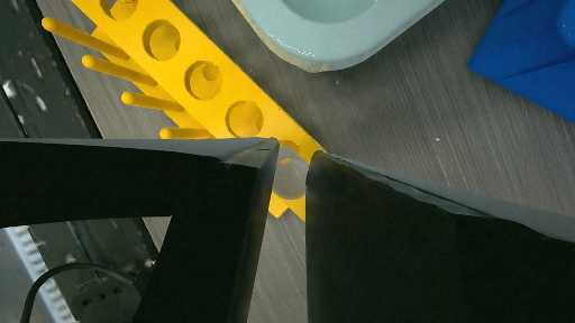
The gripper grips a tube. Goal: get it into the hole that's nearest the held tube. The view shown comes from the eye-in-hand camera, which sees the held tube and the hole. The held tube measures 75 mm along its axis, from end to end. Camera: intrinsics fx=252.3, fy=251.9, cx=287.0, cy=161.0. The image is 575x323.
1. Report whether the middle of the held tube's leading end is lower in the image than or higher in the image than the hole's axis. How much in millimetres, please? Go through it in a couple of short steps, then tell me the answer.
Leading end at [284, 155], hole at [284, 158]
Gap along the axis ≈ 3.1 mm
Pushed straight in, it lands at [284, 155]
Its miss has a component of 3.4 px toward the top of the picture
Scale that way ≈ 1.73 px/mm
Offset = 3.4 / 1.73 = 2.0 mm
Answer: 2.0 mm higher
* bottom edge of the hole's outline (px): [284, 177]
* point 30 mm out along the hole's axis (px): [280, 166]
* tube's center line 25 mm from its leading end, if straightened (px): [280, 161]
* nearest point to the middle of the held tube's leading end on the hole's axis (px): [284, 159]
